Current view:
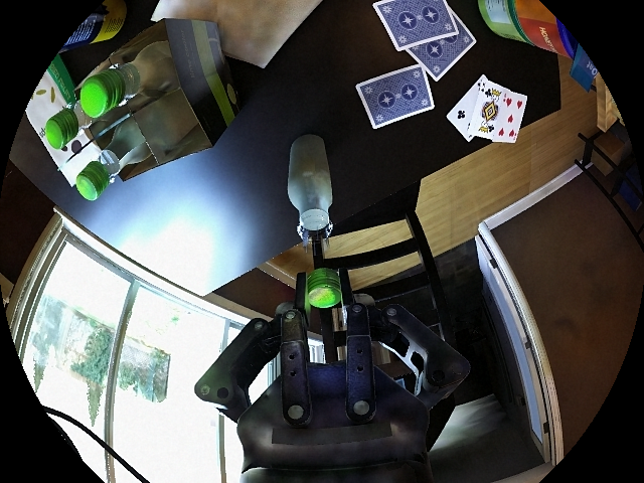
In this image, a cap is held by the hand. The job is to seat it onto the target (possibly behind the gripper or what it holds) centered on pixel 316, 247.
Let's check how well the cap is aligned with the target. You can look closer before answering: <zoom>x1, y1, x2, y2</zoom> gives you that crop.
<zoom>250, 210, 360, 320</zoom>
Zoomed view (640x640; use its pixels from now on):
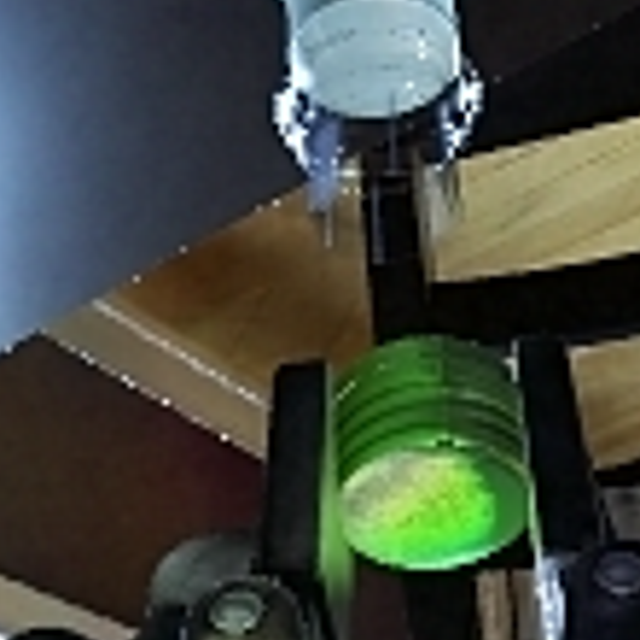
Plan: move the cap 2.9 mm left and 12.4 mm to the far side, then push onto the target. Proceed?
Not yet. That move goes the wrong way. Swing the cap's rear end 11° to the far side, pivoting on its leading end. Shift the cap 2.9 mm left and 12.4 mm to the near side. Then guide it straight on.
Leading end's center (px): (425, 404)
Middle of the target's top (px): (387, 219)
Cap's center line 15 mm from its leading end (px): (434, 496)
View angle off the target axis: 51°
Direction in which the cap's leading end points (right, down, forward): [-0.07, -0.62, 0.78]
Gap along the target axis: 21.1 mm
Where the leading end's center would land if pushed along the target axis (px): (413, 273)
